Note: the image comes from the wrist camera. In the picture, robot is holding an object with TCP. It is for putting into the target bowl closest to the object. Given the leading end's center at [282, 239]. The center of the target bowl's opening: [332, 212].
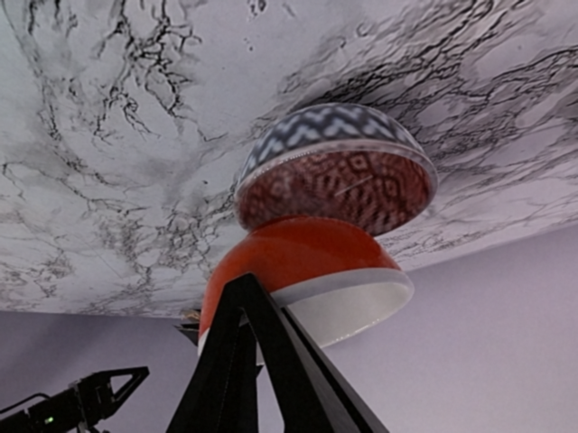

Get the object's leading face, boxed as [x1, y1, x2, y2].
[241, 213, 321, 260]
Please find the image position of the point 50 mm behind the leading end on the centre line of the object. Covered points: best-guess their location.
[305, 312]
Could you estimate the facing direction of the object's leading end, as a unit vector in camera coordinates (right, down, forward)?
[-0.27, -0.79, 0.56]
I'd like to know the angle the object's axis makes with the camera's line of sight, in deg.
60 deg
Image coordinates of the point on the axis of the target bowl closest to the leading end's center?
[334, 222]
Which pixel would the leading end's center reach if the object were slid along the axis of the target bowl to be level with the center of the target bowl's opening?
[281, 229]
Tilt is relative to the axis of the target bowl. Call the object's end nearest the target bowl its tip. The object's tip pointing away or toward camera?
away
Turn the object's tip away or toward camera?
toward
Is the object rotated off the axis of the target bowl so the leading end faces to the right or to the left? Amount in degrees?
Left, 13 deg
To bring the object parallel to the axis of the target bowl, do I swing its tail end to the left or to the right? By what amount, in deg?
Left, 13 deg
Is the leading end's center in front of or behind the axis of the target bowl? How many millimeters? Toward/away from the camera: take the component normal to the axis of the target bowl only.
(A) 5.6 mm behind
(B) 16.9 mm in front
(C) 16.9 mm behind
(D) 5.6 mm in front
C
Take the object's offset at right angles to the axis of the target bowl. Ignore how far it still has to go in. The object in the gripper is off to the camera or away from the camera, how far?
Away from the camera, 16.9 mm.
